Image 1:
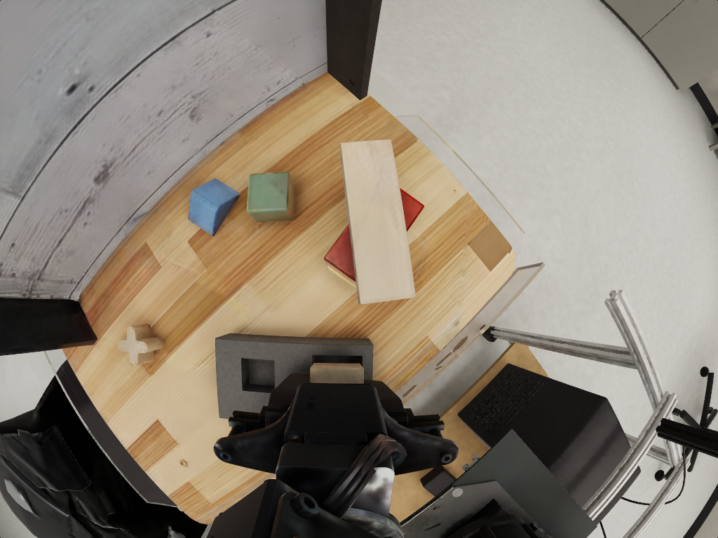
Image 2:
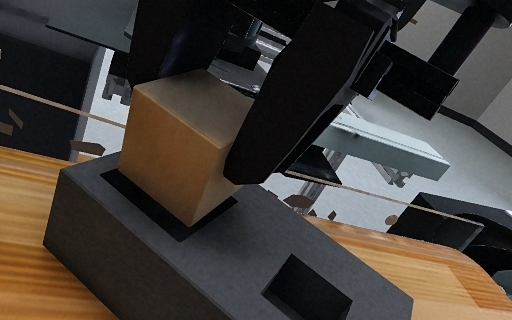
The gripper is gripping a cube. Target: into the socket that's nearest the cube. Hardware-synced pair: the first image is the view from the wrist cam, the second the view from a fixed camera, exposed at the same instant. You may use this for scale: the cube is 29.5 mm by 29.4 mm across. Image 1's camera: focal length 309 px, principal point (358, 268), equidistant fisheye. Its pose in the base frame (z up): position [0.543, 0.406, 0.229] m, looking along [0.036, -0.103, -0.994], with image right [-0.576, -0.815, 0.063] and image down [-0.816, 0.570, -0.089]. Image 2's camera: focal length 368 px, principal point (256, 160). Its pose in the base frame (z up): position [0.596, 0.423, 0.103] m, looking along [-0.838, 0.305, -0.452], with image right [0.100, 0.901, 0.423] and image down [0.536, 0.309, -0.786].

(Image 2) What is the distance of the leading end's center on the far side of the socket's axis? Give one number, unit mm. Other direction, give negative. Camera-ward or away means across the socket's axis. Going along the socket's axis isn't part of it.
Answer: 3

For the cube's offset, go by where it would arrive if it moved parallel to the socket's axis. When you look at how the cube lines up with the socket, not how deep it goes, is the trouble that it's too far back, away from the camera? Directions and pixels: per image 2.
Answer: Yes

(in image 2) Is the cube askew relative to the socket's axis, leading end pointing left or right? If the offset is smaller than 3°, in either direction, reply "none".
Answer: Right

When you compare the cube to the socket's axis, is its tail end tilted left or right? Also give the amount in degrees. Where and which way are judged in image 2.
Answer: Left, 4°

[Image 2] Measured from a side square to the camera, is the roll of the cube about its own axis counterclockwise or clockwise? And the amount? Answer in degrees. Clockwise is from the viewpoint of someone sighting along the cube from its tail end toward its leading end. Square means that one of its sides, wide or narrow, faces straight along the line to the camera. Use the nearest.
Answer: Clockwise, 29°

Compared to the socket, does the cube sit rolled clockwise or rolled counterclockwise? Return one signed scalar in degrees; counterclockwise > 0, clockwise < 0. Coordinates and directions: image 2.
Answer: 0

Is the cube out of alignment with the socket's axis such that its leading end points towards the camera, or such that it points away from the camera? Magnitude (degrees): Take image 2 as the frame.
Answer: Away, 7°

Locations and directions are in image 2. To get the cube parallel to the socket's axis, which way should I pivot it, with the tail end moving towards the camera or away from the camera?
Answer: Away

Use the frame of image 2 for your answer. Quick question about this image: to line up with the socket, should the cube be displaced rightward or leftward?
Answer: It should be displaced leftward.
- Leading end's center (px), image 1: (336, 385)
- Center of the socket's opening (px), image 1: (337, 379)
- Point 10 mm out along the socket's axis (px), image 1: (337, 383)
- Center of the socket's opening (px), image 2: (174, 189)
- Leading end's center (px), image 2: (184, 178)
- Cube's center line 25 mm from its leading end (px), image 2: (205, 115)
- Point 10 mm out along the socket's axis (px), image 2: (185, 164)
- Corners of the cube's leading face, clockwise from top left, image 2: (116, 170), (181, 139), (244, 186), (188, 229)
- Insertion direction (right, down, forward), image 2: [-0.42, 0.79, 0.45]
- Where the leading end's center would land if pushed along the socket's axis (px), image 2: (180, 186)
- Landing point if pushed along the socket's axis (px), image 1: (336, 384)
